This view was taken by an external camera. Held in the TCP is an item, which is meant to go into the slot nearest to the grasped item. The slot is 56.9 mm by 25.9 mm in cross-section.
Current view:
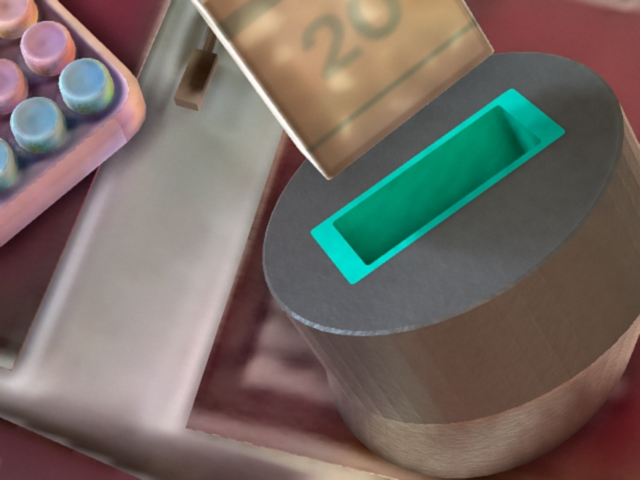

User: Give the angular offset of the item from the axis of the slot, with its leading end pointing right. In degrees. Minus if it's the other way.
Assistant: 3

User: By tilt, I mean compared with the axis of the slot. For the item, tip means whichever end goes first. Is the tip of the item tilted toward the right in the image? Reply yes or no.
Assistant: yes

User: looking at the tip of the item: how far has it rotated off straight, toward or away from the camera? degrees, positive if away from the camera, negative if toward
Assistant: -3°

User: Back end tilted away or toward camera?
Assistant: away

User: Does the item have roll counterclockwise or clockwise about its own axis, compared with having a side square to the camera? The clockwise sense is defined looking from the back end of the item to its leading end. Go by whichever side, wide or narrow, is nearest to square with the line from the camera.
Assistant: Counterclockwise

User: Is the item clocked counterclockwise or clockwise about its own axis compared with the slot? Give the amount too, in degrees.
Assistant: 1 degree counterclockwise

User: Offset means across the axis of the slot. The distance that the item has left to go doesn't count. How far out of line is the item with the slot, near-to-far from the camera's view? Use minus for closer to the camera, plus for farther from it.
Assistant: +7.0 mm

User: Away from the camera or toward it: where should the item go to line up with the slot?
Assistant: Toward it
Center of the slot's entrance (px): (434, 183)
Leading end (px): (394, 101)
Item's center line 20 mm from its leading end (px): (357, 45)
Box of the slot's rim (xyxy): [331, 104, 542, 266]
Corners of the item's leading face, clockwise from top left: (298, 148), (457, 25), (496, 51), (329, 181)
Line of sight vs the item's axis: 60 degrees
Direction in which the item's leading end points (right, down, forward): [0.51, 0.68, 0.53]
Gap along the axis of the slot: 24.4 mm
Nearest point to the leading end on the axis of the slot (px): (395, 117)
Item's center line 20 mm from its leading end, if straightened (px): (361, 44)
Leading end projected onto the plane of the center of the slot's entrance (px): (433, 166)
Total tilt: 4 degrees
